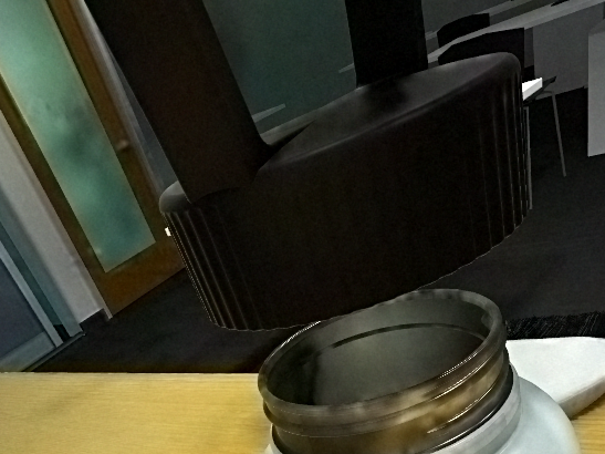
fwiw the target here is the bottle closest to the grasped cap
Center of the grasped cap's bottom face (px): (356, 255)
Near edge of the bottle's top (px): (385, 399)
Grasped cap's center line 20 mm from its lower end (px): (328, 145)
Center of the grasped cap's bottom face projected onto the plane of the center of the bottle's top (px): (378, 346)
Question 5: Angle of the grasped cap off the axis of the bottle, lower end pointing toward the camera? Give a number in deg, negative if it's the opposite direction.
1
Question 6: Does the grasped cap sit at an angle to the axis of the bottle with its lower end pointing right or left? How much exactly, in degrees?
Right, 1 degree
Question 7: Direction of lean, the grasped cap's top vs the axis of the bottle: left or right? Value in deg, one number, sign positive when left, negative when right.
1
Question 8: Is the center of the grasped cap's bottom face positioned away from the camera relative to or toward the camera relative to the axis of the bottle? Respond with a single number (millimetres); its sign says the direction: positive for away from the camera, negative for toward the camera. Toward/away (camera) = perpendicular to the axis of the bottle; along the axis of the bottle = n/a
-3.7
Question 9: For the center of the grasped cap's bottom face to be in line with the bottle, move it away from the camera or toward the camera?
Away
